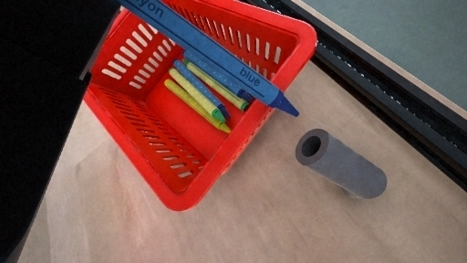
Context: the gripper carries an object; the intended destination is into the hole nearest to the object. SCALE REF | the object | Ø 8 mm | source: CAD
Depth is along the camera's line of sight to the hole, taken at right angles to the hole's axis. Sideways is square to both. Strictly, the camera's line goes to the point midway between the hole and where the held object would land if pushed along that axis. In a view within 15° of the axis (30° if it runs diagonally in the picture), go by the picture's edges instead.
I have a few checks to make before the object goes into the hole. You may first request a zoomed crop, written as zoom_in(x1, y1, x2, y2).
zoom_in(230, 80, 340, 190)
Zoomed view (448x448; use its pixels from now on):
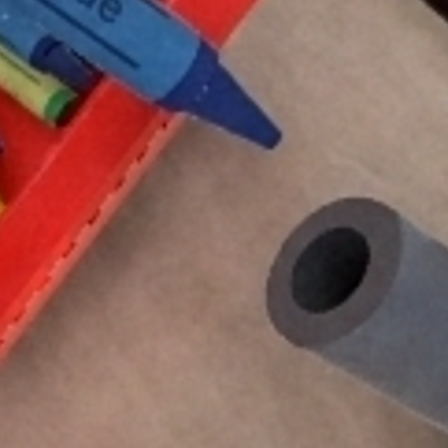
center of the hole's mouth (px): [328, 269]
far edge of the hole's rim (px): [303, 250]
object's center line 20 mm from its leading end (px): [122, 30]
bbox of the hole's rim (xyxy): [290, 226, 369, 313]
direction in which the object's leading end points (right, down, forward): [0.82, 0.49, 0.29]

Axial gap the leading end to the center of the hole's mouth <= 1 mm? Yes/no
no
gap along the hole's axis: 10.1 mm
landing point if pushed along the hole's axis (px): [344, 188]
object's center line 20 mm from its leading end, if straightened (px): [123, 35]

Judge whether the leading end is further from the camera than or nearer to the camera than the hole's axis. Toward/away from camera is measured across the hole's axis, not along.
further

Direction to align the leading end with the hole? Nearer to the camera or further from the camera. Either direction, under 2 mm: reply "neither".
nearer

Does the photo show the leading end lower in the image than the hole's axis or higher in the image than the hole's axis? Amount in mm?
higher, 7.7 mm

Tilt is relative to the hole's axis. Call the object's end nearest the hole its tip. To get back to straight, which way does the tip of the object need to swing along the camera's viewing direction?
Away from the camera

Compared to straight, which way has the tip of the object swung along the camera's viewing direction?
Toward the camera
